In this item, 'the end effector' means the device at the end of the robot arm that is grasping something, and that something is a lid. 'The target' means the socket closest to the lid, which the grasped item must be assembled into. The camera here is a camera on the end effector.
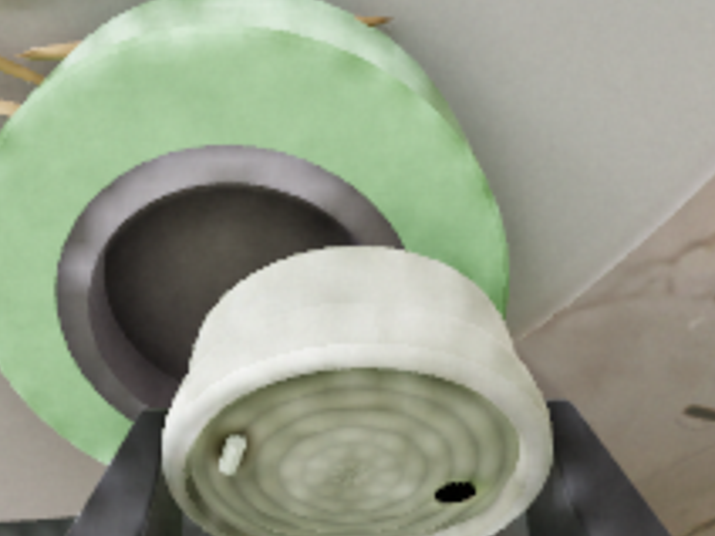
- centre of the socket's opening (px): [238, 329]
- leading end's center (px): [348, 376]
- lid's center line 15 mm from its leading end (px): [352, 455]
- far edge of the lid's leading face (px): [337, 466]
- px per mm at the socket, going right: 5.7
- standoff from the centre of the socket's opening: 18.0 mm
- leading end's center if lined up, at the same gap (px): [230, 395]
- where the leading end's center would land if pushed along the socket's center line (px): [343, 310]
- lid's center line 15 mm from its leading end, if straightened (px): [353, 445]
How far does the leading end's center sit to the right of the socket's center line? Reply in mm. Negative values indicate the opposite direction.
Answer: 18.0
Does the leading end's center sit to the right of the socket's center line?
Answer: yes
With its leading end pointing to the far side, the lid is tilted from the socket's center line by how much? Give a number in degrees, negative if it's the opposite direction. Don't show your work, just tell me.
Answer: -8
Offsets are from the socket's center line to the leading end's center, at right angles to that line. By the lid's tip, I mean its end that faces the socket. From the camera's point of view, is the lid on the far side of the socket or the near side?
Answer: The near side
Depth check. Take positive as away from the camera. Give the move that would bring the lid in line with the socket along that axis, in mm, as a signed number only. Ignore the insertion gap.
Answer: +4.3
